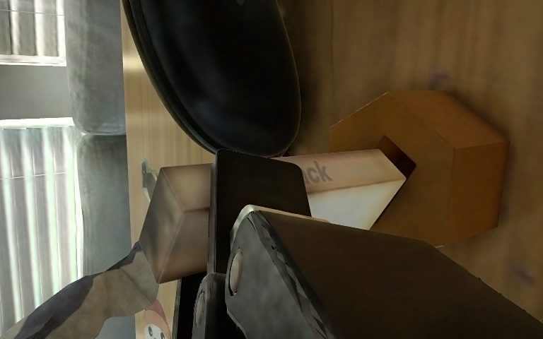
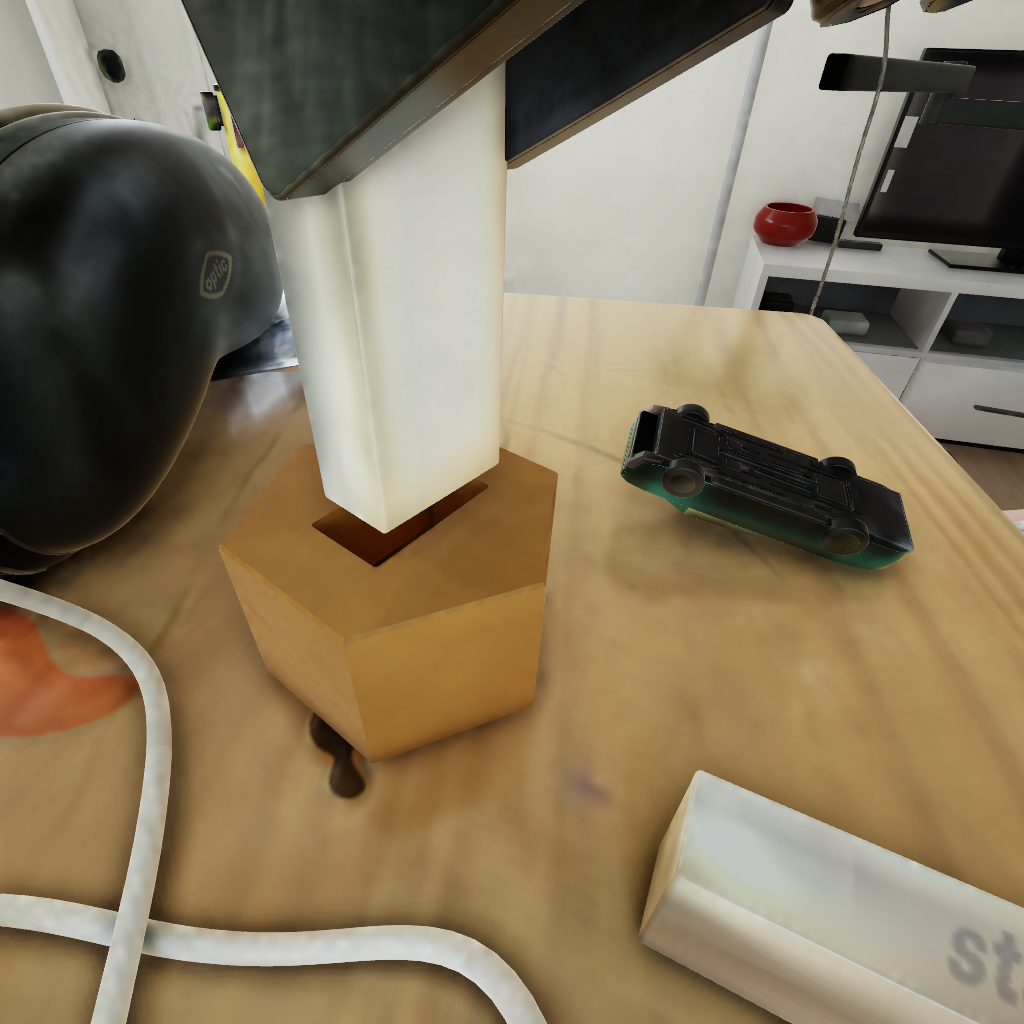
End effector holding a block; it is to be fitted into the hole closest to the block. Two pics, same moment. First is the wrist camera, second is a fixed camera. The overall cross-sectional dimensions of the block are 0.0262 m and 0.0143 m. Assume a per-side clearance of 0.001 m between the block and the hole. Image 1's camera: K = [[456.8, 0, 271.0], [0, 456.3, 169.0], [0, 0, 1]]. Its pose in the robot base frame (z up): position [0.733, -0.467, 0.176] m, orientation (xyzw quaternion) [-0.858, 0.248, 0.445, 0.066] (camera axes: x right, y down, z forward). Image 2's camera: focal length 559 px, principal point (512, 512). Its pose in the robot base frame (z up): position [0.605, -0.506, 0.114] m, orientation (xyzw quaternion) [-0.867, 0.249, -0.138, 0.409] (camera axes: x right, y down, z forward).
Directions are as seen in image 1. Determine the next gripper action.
Move the block 3 mm toward the top of the picture and 2 mm further from the camera. Then push it straight in.
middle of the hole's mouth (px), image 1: (380, 180)
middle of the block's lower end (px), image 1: (372, 192)
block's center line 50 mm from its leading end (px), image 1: (248, 212)
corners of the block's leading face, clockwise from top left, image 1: (379, 148), (407, 178), (366, 233), (342, 203)
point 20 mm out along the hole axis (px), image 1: (339, 187)
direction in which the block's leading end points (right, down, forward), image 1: [0.80, -0.08, 0.60]
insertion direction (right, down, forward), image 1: [0.80, -0.11, 0.59]
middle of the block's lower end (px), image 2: (416, 480)
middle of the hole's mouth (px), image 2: (404, 504)
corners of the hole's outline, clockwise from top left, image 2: (309, 525), (426, 455), (490, 486), (375, 568)
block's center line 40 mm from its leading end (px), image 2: (395, 209)
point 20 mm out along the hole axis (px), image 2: (393, 403)
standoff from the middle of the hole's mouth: 7 mm
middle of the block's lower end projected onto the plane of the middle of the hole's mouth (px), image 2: (419, 514)
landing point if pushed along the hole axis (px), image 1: (387, 189)

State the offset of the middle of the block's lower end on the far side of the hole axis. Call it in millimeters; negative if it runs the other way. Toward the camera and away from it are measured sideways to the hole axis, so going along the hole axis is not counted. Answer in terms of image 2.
-3
